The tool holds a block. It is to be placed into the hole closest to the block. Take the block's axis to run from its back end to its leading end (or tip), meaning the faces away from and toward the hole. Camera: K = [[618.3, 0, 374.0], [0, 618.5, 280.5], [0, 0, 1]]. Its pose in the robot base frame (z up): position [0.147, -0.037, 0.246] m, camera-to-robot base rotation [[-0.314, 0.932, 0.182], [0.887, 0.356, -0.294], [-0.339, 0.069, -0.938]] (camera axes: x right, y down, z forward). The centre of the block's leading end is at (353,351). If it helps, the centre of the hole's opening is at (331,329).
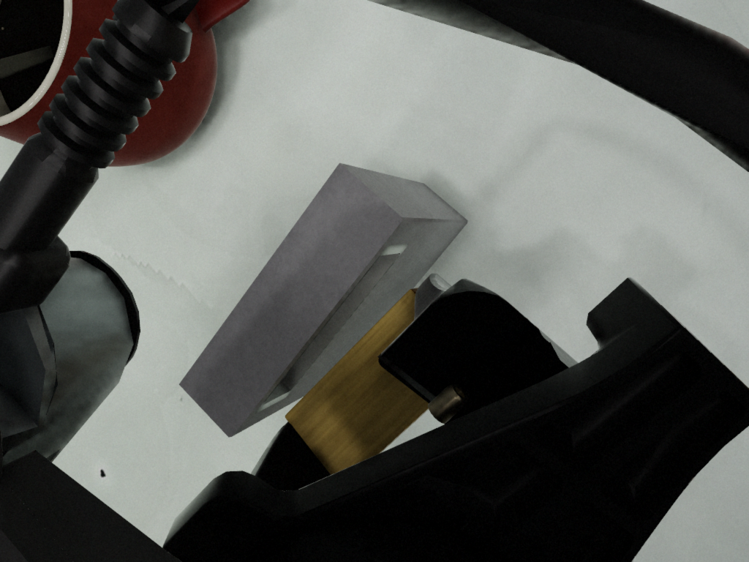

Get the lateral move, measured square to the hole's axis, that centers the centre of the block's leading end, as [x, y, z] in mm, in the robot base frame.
[0.6, -0.2, -2.1]

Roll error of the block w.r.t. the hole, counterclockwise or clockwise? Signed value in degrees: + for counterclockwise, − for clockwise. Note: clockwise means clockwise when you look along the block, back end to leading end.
0

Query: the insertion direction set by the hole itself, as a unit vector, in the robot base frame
[-0.35, -0.94, 0.00]
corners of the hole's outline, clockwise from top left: (380,255), (400,253), (290,390), (262,405)
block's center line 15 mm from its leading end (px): (386,389)
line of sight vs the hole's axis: 78°
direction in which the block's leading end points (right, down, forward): [-0.65, -0.72, 0.22]
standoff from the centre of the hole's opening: 10.3 mm
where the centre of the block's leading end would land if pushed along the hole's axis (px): (329,328)
